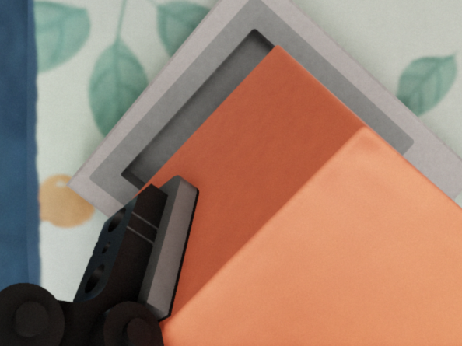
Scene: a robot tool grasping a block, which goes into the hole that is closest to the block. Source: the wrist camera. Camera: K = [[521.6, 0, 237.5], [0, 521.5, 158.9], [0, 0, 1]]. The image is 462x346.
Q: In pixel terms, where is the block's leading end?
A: (269, 191)

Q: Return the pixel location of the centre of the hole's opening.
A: (253, 159)

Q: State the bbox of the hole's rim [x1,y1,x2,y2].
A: [120, 22, 384, 283]

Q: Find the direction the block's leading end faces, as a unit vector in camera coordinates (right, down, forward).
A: [-0.17, -0.41, 0.90]

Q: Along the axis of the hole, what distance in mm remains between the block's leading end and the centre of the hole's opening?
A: Can't tell exactly when looking along the axis: probably 22 to 44 mm. A side view would help.

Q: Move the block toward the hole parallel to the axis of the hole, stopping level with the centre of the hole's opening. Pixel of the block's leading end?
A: (259, 167)

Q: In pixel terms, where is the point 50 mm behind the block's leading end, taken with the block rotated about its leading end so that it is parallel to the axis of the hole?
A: (294, 250)

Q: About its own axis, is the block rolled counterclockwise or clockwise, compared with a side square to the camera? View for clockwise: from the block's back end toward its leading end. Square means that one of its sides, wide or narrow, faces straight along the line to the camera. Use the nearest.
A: counterclockwise

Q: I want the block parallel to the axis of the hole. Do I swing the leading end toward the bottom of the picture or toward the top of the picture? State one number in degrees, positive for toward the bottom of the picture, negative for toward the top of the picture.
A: 13

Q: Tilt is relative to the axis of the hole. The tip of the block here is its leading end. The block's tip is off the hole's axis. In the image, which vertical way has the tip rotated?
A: Up

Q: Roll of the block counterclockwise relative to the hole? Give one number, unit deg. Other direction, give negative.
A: 1

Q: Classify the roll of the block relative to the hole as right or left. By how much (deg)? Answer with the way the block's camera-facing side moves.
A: left, 1°

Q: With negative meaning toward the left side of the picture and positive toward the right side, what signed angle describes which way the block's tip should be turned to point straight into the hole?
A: +7°

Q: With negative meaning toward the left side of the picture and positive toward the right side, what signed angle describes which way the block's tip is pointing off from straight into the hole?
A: -7°

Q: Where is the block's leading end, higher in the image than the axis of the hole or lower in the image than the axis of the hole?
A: lower

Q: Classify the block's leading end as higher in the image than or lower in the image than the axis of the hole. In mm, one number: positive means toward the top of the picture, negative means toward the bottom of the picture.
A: -3
